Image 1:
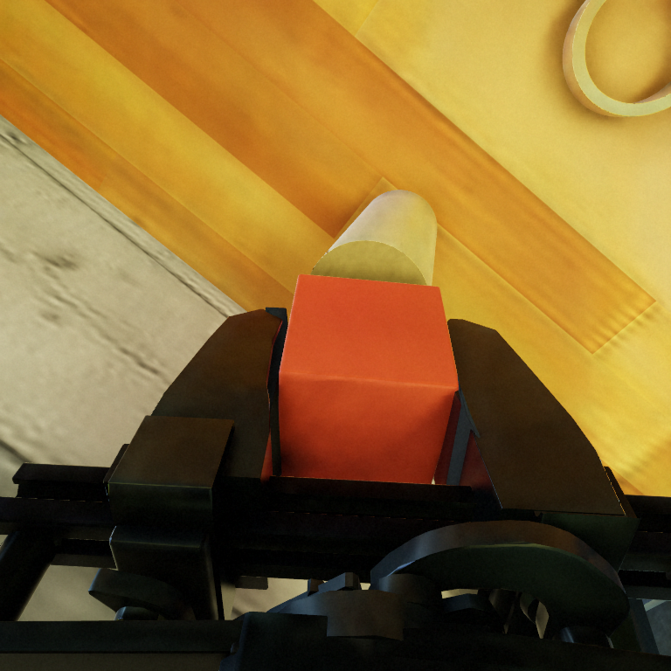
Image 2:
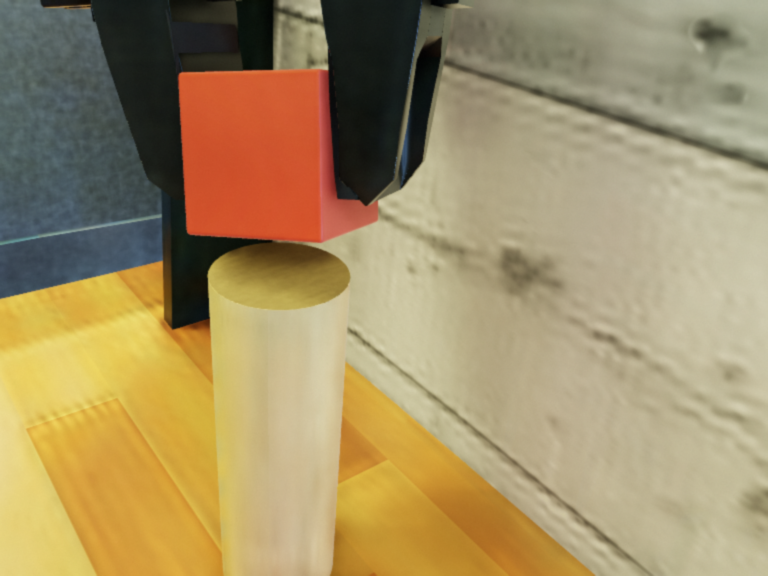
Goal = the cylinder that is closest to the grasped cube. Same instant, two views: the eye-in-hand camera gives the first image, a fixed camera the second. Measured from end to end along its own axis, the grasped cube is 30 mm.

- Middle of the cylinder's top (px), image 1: (366,302)
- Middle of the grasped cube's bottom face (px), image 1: (361,336)
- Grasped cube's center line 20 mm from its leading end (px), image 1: (361,398)
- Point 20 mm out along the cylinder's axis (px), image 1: (351,335)
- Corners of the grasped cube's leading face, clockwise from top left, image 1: (298,272), (440,284), (416,390), (294,379)
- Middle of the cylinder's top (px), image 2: (280,273)
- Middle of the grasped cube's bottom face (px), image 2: (288,228)
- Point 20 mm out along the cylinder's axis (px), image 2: (280,182)
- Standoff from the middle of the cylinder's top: 8.0 mm
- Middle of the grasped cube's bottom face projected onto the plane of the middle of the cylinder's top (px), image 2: (287,262)
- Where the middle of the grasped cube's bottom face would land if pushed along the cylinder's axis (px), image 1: (366,323)

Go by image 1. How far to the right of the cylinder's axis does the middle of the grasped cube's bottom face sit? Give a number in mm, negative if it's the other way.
2.0

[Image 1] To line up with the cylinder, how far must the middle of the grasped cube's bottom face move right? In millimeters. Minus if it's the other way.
-2.0

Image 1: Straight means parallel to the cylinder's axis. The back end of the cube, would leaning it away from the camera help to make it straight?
No

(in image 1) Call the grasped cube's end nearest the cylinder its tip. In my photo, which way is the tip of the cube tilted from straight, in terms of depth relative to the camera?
Toward the camera

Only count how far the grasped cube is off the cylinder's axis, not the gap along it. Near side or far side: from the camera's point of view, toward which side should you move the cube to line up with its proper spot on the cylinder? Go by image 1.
Near side

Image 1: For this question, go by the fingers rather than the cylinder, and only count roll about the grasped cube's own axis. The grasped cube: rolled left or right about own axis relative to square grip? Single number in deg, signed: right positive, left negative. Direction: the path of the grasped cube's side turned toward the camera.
3.1

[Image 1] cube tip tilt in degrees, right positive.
-12.5

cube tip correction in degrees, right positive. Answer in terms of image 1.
12.5
